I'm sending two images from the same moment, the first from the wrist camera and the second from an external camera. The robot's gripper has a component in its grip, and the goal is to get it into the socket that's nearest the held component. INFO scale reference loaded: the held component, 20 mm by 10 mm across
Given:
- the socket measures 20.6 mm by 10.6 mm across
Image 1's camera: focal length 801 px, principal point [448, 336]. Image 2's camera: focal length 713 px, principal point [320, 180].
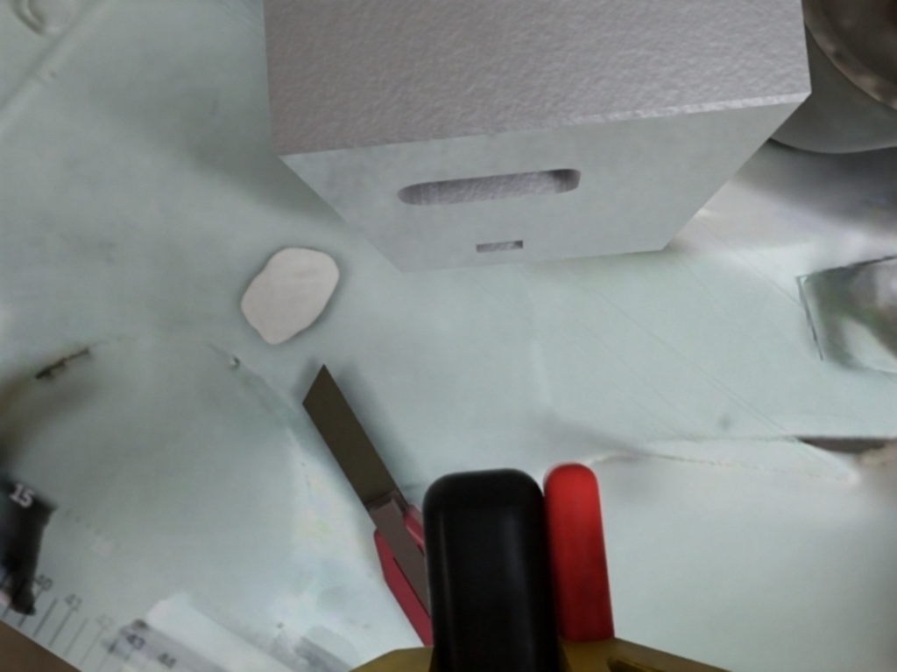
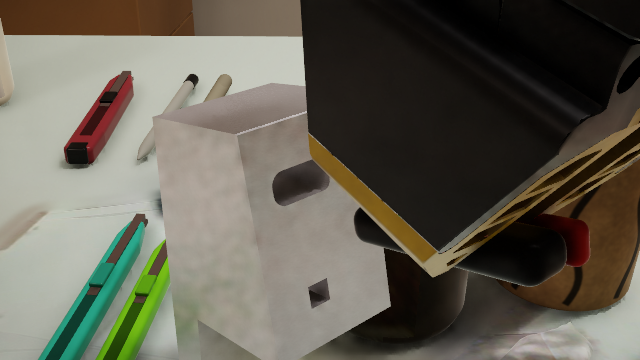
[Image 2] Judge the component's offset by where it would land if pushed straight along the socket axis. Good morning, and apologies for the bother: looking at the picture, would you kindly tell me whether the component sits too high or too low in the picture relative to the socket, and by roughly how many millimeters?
Too low, by 3 mm
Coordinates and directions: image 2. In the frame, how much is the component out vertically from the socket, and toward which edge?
3 mm, toward the bottom edge
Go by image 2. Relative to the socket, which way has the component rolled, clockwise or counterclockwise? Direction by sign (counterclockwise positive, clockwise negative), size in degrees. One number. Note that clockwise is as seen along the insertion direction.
-2
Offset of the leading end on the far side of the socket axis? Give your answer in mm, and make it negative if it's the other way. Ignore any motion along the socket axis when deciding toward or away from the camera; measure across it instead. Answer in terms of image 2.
1
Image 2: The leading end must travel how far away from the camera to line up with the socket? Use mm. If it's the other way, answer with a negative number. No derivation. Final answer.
-1
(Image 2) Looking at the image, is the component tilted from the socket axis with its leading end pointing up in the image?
no
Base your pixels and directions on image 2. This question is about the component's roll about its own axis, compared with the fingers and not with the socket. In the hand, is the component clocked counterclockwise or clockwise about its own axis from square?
counterclockwise
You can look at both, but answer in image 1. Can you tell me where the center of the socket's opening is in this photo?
[488, 188]
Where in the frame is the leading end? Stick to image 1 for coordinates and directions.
[508, 467]
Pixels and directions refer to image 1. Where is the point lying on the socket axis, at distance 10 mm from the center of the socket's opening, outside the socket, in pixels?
[495, 275]
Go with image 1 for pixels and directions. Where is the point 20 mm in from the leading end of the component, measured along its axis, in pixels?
[526, 648]
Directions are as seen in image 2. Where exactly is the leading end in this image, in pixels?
[376, 213]
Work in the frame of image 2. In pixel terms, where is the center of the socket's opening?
[301, 181]
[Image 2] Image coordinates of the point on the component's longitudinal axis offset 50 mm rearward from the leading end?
[546, 251]
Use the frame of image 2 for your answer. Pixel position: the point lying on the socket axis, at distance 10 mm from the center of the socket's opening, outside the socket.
[323, 187]
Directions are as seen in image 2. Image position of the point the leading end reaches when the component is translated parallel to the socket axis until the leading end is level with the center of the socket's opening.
[302, 191]
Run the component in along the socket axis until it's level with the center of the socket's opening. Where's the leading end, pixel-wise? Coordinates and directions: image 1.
[486, 195]
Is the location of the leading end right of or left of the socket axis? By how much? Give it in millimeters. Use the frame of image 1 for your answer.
0 mm
